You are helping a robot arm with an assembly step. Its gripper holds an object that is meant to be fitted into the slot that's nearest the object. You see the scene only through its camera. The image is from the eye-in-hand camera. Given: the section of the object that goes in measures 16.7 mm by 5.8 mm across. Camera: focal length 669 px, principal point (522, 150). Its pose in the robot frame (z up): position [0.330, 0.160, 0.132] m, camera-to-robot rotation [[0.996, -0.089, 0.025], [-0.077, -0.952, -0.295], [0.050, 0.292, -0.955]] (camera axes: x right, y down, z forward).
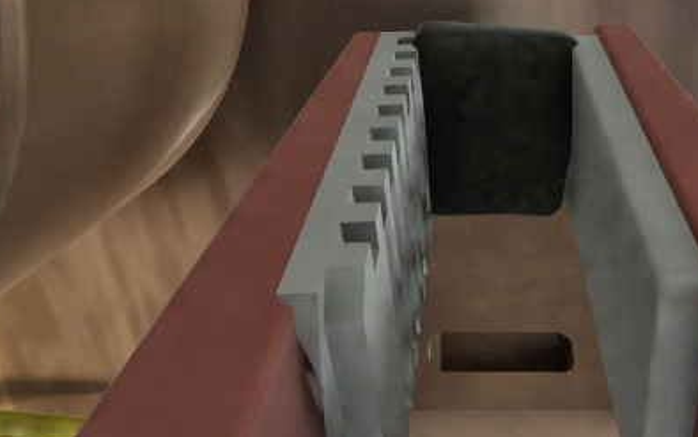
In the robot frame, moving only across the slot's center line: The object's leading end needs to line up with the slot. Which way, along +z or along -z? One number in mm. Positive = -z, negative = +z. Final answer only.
-4.2
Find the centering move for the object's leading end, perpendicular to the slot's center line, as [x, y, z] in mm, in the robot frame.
[1.6, -1.1, 4.2]
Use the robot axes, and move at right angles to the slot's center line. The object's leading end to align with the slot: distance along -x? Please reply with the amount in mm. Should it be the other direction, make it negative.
-1.6
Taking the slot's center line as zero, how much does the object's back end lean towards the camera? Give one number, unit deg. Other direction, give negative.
-1
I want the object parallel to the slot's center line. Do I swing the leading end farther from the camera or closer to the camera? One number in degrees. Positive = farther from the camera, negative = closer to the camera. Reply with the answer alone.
1
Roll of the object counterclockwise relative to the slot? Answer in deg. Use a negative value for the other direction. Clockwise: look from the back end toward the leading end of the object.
0
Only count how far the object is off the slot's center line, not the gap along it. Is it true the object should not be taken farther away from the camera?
Yes
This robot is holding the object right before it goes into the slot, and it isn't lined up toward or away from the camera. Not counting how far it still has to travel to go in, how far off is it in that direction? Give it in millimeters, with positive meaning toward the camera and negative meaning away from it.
-4.2 mm
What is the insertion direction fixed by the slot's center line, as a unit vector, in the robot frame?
[-0.12, -0.97, -0.20]
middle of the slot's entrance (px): (501, 351)
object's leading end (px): (491, 212)
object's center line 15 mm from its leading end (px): (498, 89)
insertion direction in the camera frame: [-0.05, 0.88, 0.48]
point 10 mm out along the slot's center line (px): (504, 286)
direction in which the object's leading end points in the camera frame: [-0.07, 0.89, 0.46]
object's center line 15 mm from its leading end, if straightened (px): (496, 90)
